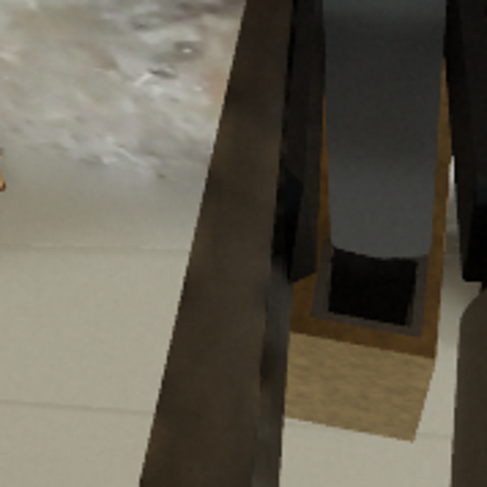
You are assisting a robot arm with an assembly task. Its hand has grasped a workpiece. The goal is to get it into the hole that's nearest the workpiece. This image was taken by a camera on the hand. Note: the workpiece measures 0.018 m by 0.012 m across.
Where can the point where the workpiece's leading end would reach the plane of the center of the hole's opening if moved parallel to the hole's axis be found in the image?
(372, 300)

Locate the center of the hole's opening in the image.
(370, 285)

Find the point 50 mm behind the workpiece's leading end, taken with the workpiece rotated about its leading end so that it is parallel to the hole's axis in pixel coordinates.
(405, 68)

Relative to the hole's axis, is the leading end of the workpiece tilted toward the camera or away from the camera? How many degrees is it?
away, 1 degree

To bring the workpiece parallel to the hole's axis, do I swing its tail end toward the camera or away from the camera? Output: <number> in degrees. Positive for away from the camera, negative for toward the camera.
+1

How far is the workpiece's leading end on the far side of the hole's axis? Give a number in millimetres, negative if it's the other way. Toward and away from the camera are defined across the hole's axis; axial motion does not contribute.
-2.9

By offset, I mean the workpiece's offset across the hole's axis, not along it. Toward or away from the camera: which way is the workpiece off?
Toward the camera

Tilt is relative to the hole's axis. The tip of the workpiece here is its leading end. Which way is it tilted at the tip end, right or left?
right

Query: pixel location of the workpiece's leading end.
(383, 224)

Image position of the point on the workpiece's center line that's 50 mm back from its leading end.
(385, 68)

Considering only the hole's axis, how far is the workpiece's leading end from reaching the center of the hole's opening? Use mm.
33.8 mm

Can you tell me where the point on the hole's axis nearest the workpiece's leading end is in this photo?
(381, 208)

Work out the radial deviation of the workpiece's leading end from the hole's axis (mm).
3.0 mm
